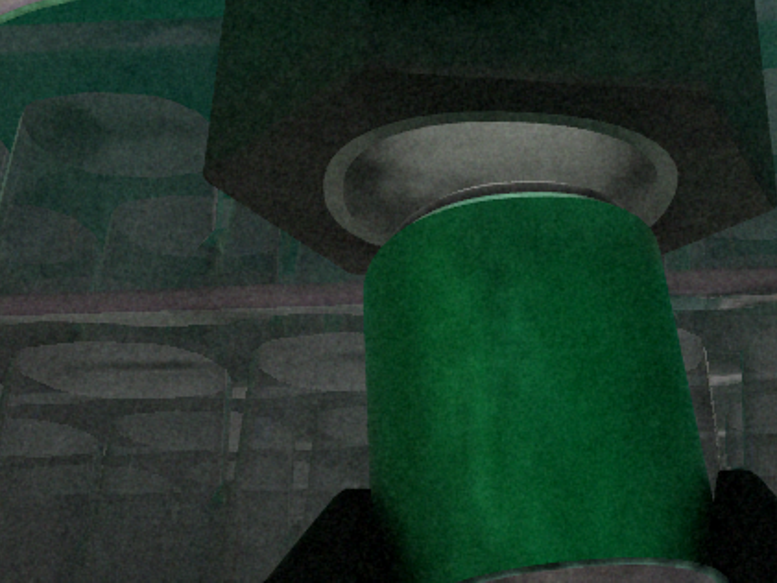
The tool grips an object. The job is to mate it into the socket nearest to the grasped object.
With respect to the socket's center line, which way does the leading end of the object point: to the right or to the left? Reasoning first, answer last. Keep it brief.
Leading end at (506, 247)
30 mm back along its center line: (545, 558)
If it were straight, that would be at (507, 576)
The difference has a component of 36.9 px to the right
At about 11.85 px/mm, that's 36.9 / 11.85 = 3.1 mm
Its back end leans asin(3.1 / 30) = 6° that way, so its leading end points to the left
Answer: left

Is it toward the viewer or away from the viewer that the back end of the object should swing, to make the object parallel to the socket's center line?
away

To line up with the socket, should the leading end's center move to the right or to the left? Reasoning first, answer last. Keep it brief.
Leading end at (506, 247), socket at (499, 196)
Gap along the axis ≈ 3.4 mm
Pushed straight in, it lands at (506, 214)
Its miss has a component of 6.9 px to the right
Scale that way ≈ 10.24 px/mm
Offset = 6.9 / 10.24 = 0.7 mm
Answer: left

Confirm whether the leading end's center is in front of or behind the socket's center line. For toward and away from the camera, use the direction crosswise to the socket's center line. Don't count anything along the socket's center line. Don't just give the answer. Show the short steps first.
Leading end at (506, 247), socket at (499, 196)
Gap along the axis ≈ 3.4 mm
Pushed straight in, it lands at (506, 214)
Its miss has a component of 18.3 px away from the viewer
Scale that way ≈ 3.95 px/mm
Offset = 18.3 / 3.95 = 4.6 mm
Answer: behind

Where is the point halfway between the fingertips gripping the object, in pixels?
(545, 537)

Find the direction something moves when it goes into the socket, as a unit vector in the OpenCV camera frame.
[-0.01, -0.87, 0.49]

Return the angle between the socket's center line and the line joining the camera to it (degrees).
67 degrees

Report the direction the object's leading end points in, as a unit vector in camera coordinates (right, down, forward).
[-0.12, -0.76, 0.64]
